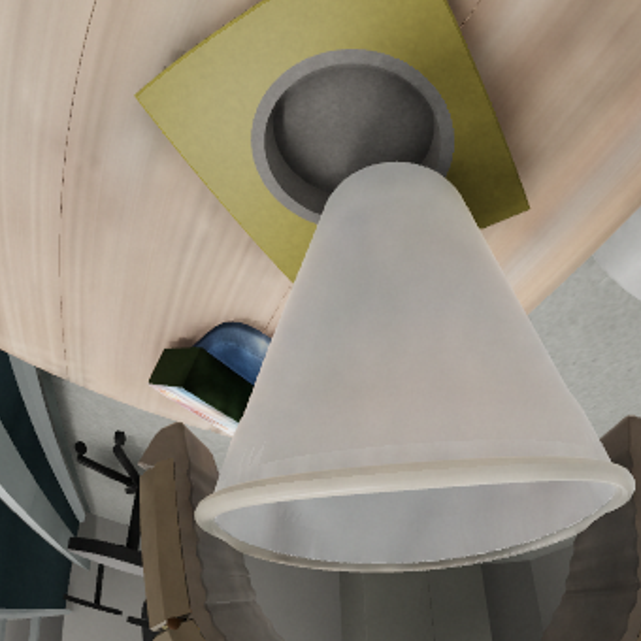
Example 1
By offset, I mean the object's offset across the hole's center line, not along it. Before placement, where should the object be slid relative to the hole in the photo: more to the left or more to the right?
It should be slid more to the left.
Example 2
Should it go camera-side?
Yes.
